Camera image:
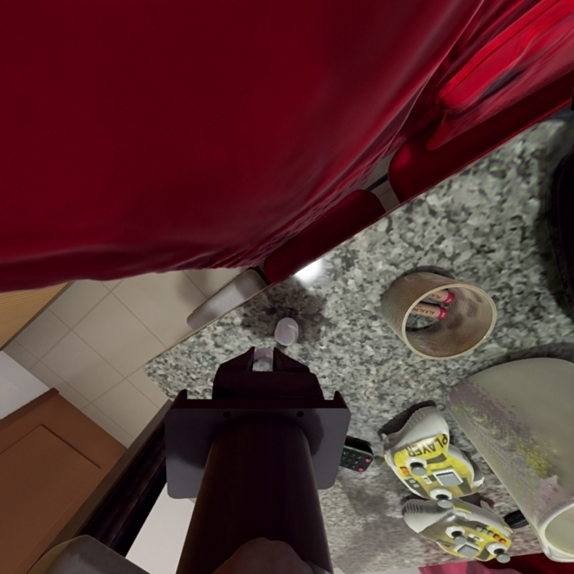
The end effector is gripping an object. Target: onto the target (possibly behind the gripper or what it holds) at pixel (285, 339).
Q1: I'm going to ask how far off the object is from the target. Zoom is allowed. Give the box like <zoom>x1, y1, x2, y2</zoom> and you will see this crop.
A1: <zoom>210, 290, 310, 390</zoom>
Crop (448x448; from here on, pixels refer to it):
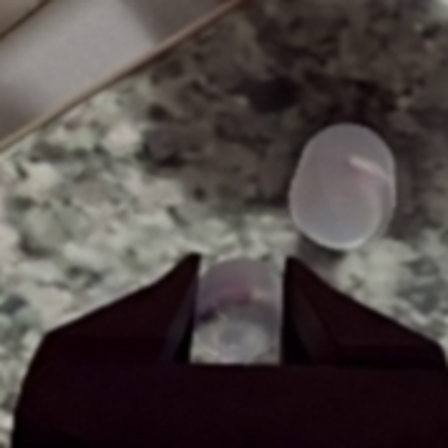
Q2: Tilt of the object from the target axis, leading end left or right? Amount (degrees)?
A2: 12 degrees left
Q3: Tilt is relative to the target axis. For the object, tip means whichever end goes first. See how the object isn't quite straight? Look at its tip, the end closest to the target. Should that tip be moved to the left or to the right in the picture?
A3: Right
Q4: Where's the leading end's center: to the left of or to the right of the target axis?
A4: Left
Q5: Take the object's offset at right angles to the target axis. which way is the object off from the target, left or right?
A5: left
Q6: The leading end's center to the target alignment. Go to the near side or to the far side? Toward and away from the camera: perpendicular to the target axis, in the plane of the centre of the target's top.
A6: Near side
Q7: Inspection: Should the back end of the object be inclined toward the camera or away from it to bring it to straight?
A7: The back end should be inclined 5° toward the camera.
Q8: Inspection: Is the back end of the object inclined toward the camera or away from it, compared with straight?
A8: The back end is inclined 5° away from the camera.
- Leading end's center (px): (239, 288)
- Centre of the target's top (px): (338, 219)
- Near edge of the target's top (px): (345, 193)
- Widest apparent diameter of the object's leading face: 88 px
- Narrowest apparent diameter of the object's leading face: 64 px
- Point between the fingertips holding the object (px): (241, 276)
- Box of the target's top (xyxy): [307, 192, 369, 246]
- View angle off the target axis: 35 degrees
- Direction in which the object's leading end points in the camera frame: [-0.09, -0.42, 0.91]
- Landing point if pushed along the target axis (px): (250, 255)
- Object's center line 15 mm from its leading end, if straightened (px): (226, 329)
